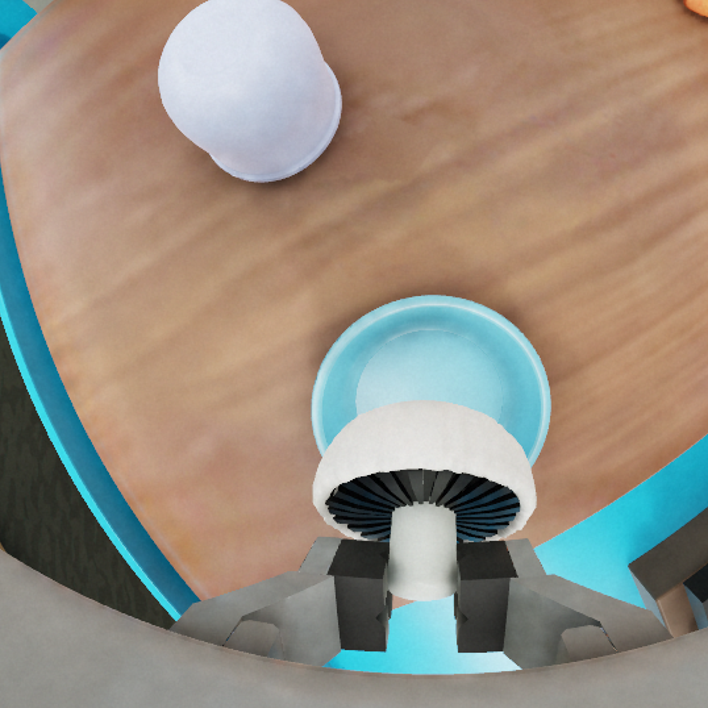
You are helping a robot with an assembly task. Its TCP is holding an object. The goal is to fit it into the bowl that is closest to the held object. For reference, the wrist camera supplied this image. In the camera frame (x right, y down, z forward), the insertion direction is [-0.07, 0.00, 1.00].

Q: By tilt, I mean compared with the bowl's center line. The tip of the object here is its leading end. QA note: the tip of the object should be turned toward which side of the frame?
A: Left
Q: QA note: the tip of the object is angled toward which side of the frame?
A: Right
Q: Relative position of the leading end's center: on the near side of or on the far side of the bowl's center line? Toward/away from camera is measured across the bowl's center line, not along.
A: Near side
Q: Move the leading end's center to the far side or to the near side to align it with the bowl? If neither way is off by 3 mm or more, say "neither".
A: Far side
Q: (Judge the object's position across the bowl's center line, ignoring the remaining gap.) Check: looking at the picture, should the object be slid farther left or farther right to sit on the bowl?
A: Farther right
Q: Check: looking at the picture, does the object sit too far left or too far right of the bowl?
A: Too far left
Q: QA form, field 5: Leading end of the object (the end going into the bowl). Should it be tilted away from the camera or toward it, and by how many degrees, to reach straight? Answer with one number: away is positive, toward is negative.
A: 33°
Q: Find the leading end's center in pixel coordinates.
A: (425, 444)
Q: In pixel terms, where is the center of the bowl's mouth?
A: (433, 418)
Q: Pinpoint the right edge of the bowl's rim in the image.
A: (541, 395)
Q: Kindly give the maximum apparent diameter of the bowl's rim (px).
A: 221
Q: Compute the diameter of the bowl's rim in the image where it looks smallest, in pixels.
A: 205
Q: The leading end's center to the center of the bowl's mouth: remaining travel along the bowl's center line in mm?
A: 28.8 mm
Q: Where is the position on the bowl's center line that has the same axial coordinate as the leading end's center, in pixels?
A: (442, 457)
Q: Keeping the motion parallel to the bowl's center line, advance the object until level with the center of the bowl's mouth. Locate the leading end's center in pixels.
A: (420, 407)
